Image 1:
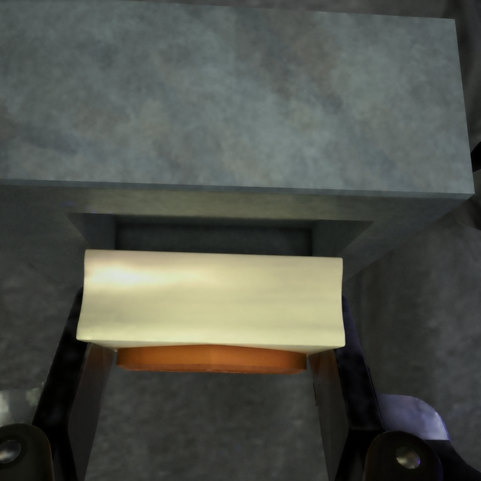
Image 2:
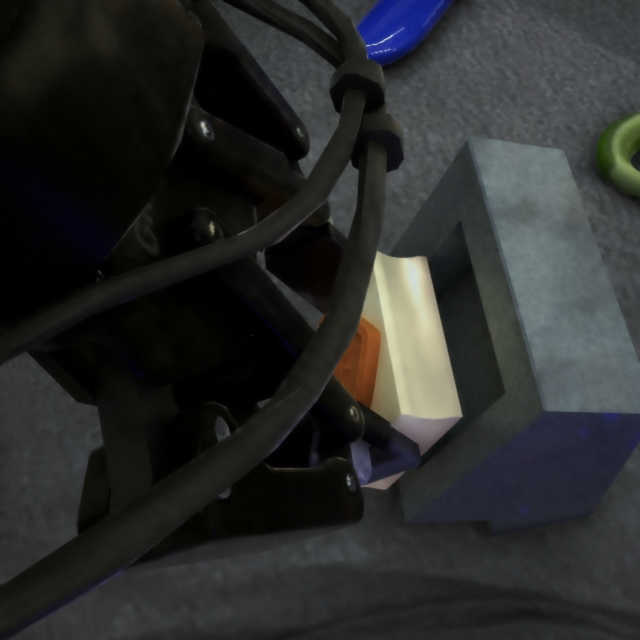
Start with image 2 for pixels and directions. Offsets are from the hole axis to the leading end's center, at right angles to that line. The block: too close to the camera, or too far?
Too far
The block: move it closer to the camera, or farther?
Closer
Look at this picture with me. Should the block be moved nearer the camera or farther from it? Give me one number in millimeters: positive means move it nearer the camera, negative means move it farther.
+15 mm
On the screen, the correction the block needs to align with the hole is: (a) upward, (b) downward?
(a) upward
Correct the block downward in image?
No
